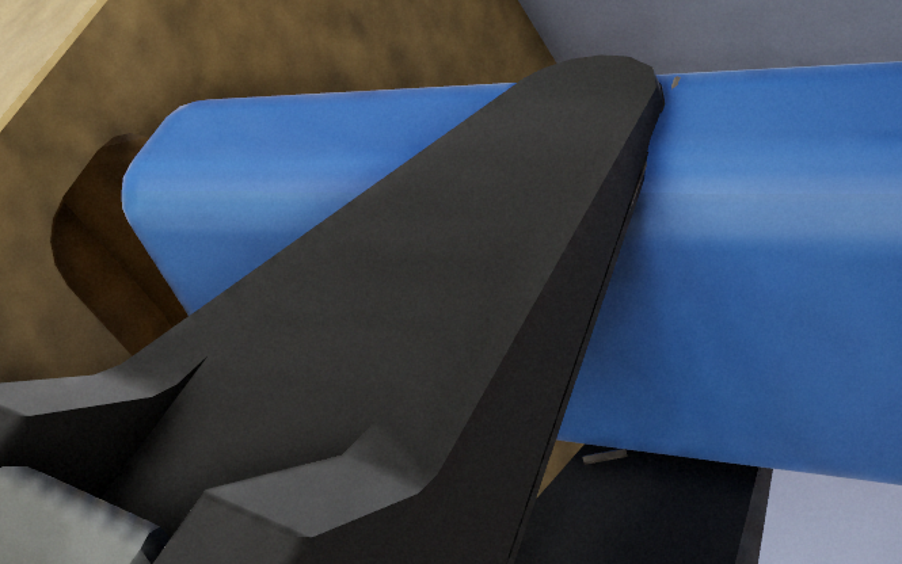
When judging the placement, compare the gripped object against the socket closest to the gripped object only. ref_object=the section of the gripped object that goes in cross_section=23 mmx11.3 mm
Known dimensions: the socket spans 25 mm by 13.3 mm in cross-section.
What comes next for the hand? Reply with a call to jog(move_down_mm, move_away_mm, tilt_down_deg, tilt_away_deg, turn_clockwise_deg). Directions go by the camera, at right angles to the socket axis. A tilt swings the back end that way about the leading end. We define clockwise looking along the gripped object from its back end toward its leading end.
jog(2.8, -0.2, -8, -5, -1)
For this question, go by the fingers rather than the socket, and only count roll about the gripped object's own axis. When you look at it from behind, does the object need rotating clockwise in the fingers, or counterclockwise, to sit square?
counterclockwise
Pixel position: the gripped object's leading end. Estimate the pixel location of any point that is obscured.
(199, 255)
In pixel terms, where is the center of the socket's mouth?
(187, 295)
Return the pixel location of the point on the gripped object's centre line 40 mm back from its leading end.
(774, 281)
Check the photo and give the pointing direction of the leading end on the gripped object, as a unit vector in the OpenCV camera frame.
[-0.78, 0.00, 0.63]
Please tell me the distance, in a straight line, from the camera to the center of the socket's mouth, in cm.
9.5 cm
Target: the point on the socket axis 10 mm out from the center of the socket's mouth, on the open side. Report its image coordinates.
(287, 285)
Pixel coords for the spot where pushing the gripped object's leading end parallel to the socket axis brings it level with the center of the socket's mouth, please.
(184, 257)
